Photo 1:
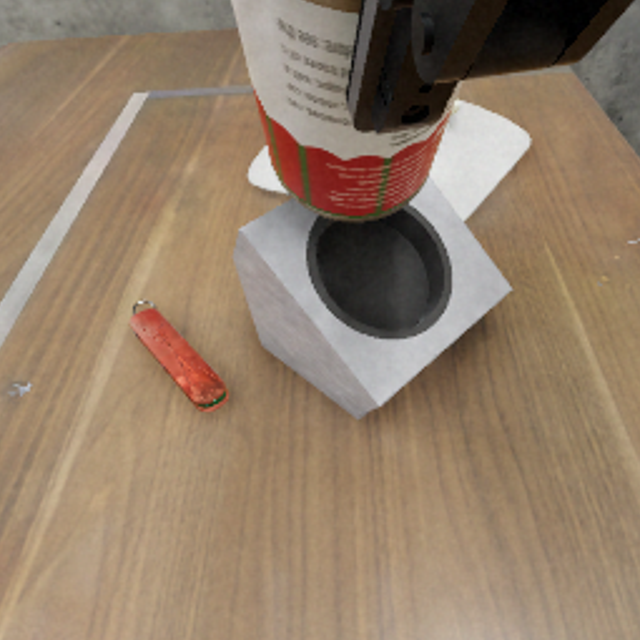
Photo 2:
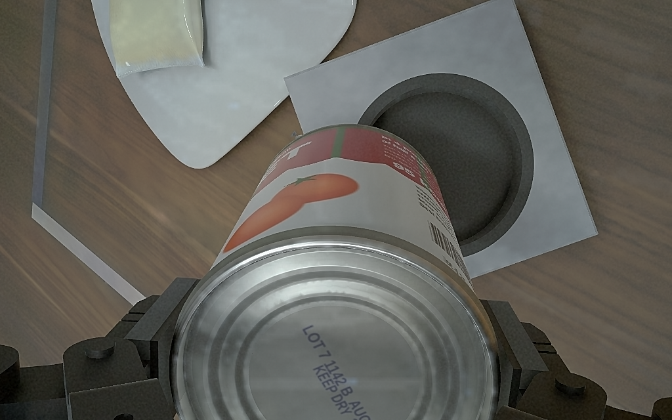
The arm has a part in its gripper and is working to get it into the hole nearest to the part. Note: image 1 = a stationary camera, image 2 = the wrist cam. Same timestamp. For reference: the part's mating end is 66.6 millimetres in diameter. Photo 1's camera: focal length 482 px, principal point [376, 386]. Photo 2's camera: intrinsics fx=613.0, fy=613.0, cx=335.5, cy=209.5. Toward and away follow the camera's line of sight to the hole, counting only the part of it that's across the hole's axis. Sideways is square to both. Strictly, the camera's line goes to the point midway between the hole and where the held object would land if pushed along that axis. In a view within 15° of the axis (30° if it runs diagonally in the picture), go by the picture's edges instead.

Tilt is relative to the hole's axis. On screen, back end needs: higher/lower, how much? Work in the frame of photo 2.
Higher, 19°
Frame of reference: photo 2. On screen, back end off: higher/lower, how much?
Lower, 19°
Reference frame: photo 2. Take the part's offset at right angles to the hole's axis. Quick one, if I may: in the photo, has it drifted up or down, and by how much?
Down, 19.8 mm
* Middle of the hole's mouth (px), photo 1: [383, 264]
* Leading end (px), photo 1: [352, 143]
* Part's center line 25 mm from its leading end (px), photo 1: [354, 101]
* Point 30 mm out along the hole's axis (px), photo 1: [410, 235]
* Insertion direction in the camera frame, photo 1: [-0.38, 0.19, 0.91]
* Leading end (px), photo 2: [349, 216]
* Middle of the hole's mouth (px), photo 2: [440, 166]
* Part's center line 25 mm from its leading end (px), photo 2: [346, 243]
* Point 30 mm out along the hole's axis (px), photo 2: [449, 162]
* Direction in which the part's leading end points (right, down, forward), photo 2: [0.05, -0.34, 0.94]
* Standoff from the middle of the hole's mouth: 43.0 mm
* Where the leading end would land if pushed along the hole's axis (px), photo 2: [352, 213]
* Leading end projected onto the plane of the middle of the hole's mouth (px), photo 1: [322, 200]
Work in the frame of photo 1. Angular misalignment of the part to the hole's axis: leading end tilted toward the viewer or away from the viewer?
Away
